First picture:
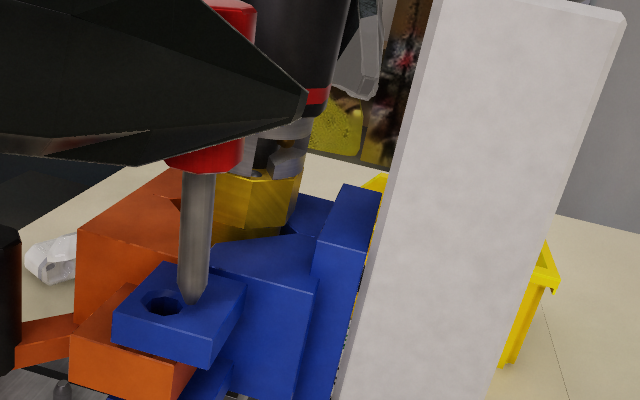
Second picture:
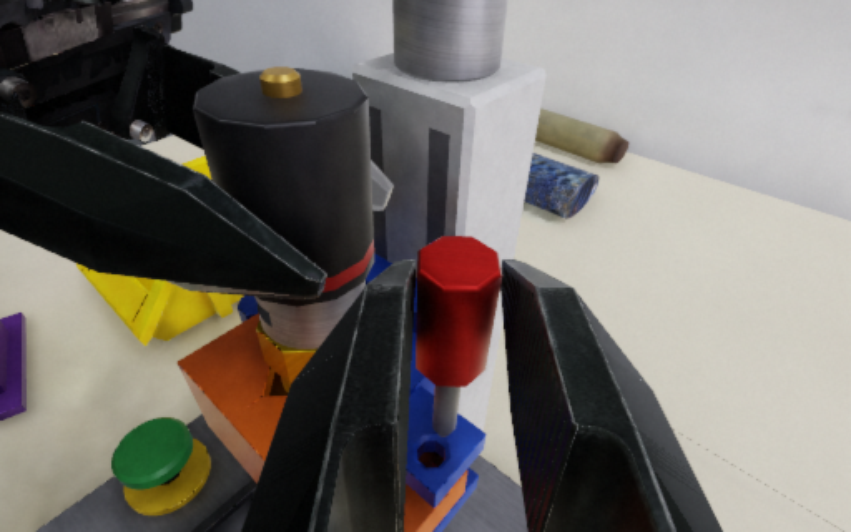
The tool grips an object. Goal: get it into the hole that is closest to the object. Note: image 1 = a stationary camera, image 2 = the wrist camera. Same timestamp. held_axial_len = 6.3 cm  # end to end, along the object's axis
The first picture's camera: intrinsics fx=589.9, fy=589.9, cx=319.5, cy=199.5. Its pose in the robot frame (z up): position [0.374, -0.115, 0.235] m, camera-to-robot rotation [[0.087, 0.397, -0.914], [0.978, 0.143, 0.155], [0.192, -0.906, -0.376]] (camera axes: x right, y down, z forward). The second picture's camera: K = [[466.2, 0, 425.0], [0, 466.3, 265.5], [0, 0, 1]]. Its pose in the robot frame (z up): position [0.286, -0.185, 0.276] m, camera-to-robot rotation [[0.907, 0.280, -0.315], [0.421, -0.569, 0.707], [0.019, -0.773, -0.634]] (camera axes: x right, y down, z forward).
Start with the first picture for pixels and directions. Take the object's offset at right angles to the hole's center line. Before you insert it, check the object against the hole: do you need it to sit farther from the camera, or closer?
Farther
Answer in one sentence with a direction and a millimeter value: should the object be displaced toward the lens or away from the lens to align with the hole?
It should be displaced 1 mm away from the lens.
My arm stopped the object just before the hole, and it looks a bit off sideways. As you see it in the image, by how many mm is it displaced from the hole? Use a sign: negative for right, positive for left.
-5 mm
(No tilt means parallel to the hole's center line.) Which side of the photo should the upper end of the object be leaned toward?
The right.
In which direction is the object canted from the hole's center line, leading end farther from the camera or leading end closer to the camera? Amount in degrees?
farther, 1 degree
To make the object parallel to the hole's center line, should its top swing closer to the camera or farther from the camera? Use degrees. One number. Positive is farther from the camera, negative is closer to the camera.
1
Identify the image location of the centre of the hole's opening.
(164, 302)
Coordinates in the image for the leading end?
(190, 302)
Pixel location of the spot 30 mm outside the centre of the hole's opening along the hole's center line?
(179, 174)
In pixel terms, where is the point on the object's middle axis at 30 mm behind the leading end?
(199, 175)
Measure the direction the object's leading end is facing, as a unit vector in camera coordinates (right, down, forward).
[-0.14, 0.90, 0.41]
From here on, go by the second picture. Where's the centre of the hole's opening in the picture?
(431, 451)
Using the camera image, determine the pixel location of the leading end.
(443, 433)
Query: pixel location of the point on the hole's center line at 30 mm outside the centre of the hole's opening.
(435, 381)
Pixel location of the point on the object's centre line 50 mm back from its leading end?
(454, 308)
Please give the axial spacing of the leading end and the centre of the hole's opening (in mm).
1 mm
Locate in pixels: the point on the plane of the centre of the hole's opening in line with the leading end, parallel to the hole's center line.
(443, 435)
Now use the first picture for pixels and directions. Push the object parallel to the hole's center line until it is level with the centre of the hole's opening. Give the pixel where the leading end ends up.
(190, 307)
